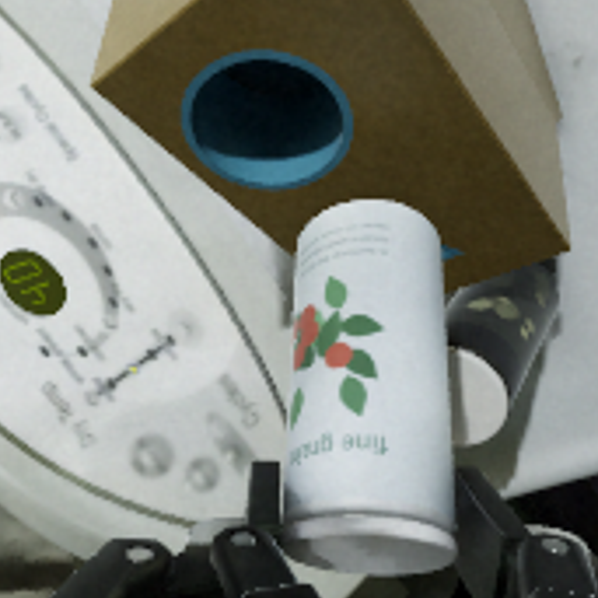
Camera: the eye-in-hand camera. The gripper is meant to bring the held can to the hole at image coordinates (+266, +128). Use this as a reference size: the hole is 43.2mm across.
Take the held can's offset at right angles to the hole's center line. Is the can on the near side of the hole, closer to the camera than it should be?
No
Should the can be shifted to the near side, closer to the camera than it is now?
Yes
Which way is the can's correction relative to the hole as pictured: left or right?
Left
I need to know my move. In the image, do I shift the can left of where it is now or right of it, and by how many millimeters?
Left of it, 31.3 mm
